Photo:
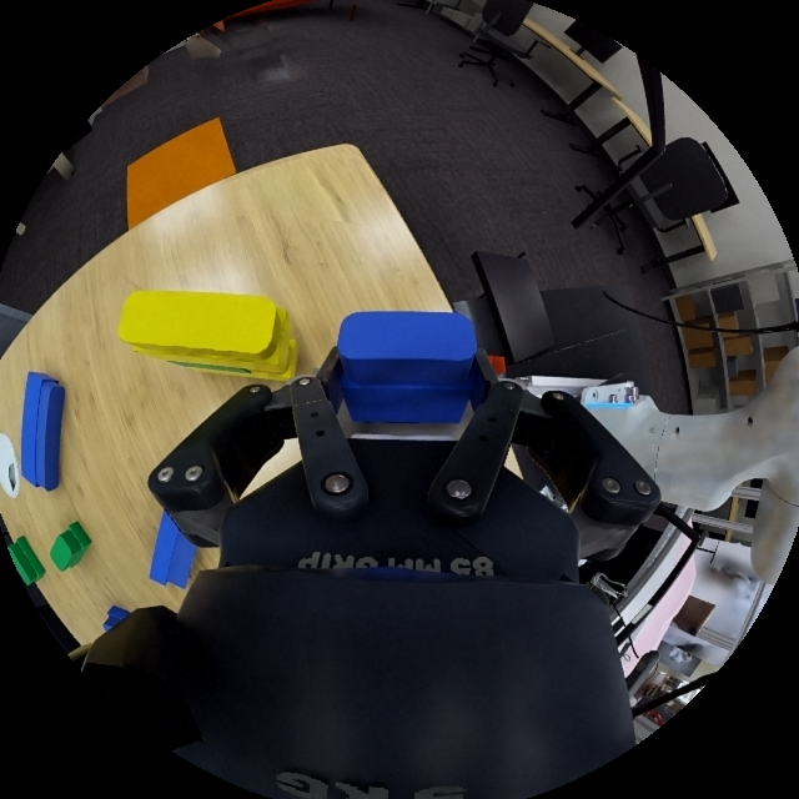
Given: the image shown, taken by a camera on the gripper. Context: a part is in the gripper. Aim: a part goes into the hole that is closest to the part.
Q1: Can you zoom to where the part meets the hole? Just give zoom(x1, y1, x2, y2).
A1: zoom(300, 290, 480, 470)
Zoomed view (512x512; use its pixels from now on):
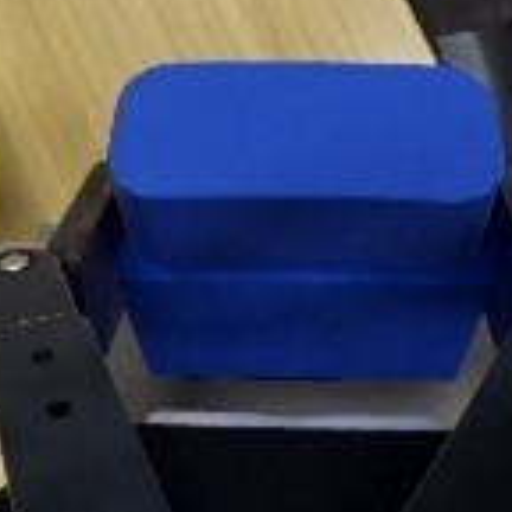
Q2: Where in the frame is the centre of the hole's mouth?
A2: (303, 311)
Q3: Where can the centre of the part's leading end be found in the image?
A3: (304, 310)
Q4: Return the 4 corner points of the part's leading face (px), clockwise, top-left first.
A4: (162, 247), (447, 250), (458, 379), (148, 375)
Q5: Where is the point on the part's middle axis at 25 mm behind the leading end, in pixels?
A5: (304, 244)
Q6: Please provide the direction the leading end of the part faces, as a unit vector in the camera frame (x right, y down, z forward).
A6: [0.02, 0.48, 0.88]
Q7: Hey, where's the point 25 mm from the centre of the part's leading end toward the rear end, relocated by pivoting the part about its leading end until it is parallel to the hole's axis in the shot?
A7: (306, 238)
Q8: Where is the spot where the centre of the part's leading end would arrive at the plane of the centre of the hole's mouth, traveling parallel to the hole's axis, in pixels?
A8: (303, 325)
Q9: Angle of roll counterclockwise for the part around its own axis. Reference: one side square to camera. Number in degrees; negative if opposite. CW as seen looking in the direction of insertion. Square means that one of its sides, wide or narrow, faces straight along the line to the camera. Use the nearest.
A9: 0
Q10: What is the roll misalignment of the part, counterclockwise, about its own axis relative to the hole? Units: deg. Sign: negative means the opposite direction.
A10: 0
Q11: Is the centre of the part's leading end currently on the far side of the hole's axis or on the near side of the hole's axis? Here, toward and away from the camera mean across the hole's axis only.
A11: Near side
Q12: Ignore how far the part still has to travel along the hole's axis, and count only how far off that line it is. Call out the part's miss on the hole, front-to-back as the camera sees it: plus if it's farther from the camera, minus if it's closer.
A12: -3.6 mm
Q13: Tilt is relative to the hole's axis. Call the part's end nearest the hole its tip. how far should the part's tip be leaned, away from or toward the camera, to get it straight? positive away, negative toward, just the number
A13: -3°
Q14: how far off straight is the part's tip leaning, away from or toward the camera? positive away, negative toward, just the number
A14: +3°
